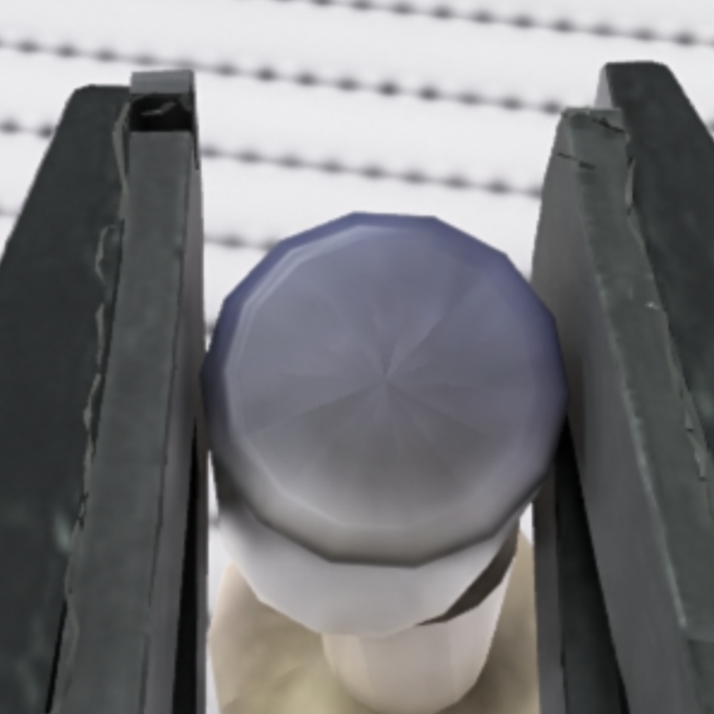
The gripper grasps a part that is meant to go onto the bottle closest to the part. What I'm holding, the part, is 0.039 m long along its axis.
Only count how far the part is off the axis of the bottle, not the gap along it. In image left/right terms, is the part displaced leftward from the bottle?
Yes

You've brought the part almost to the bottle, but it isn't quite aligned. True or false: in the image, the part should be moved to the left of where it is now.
False

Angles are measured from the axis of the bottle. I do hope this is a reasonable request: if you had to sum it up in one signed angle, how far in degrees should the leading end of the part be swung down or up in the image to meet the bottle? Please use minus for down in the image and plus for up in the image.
-8°

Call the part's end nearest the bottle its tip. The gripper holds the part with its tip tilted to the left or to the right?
The tip is tilted to the left.

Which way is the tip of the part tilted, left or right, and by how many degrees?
Left, 2 degrees

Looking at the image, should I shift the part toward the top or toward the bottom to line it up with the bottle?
Shift it toward the bottom of the image.
